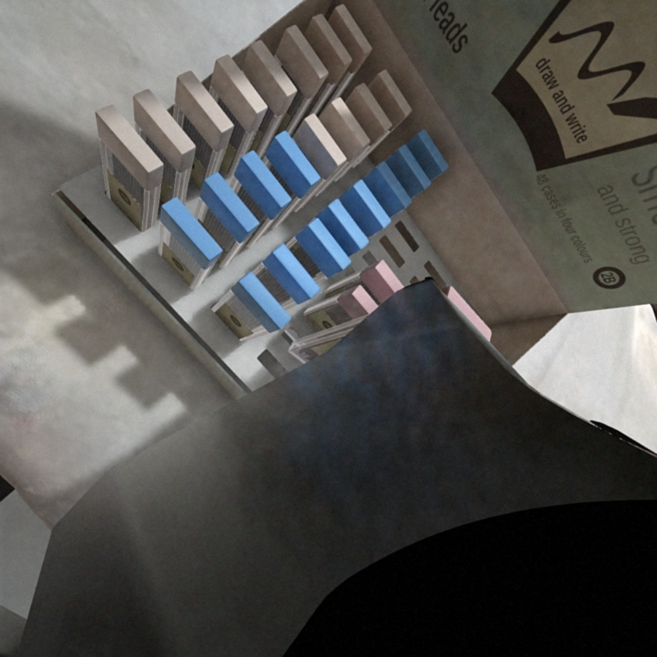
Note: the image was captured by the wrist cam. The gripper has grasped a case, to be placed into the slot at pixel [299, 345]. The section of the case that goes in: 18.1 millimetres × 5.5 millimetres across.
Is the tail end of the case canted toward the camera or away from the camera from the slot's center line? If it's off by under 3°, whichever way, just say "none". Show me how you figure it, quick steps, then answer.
If it were straight, the case would be seen about 24° from end-on
It's seen about 34° from end-on
Its tail end leans 34 - 24 = 10° away from the camera, so its leading end points toward the camera
=> away

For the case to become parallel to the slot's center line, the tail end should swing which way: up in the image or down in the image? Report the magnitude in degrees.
down, 4°

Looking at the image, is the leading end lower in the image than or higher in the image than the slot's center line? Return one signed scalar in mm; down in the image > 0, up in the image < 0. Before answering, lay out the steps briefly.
Leading end at [306, 359], slot at [299, 345]
Gap along the axis ≈ 6.1 mm
Pushed straight in, it lands at [300, 359]
Its miss has a component of 14.3 px down in the image
Scale that way ≈ 2.4 px/mm
Offset = 14.3 / 2.4 = 6.0 mm
=> 6.0

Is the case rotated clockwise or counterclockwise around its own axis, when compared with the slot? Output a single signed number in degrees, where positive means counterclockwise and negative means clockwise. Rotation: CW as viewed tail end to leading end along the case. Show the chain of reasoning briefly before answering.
Across its leading end, its midline runs from [289, 345] to [322, 371]
Matched to the slot, that would run from [292, 342] to [320, 375]
So it's rolled about 12° counterclockwise
=> 12

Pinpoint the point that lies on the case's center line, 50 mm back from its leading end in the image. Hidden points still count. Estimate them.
[398, 335]

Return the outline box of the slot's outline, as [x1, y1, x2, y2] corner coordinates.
[281, 326, 315, 364]

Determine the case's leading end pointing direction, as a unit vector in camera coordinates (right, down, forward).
[-0.59, 0.21, 0.78]

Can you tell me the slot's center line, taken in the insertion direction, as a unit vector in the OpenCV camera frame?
[-0.46, 0.12, 0.88]

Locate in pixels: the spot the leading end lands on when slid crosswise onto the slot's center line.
[305, 344]
